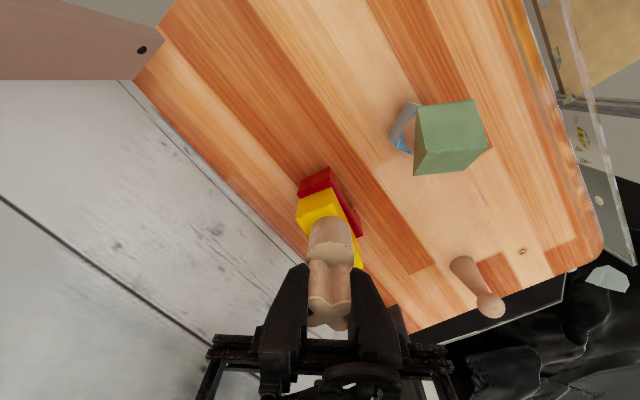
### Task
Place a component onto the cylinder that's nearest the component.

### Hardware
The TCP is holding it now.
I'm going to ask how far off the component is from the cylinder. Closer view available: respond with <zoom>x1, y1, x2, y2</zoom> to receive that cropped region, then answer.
<zoom>260, 230, 390, 360</zoom>
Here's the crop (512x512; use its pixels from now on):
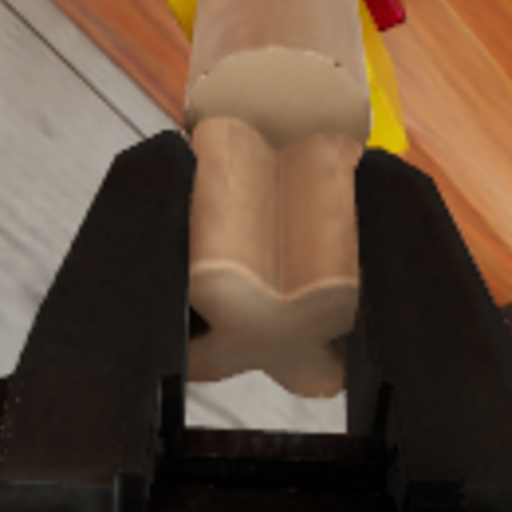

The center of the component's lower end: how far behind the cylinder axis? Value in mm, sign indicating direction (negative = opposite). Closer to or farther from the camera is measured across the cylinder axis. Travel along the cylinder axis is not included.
10.6

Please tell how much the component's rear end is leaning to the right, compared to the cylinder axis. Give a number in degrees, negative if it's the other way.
1

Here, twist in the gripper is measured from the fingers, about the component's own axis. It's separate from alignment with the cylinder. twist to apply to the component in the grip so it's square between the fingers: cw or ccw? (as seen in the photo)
ccw

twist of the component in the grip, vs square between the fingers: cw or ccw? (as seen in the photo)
cw

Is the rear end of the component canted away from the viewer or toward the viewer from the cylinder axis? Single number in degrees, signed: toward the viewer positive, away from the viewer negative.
-5

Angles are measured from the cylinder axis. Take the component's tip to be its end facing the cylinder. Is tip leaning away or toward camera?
toward

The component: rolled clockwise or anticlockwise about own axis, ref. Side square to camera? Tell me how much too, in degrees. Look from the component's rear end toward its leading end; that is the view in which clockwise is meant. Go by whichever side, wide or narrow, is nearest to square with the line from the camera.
11 deg clockwise
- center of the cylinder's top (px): [277, 124]
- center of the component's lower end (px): [267, 185]
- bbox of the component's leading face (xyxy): [171, 111, 370, 251]
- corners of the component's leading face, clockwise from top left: [196, 111], [370, 136], [330, 251], [171, 230]
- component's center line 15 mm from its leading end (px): [267, 270]
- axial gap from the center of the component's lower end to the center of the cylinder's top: 1.5 mm
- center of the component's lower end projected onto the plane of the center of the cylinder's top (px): [267, 178]
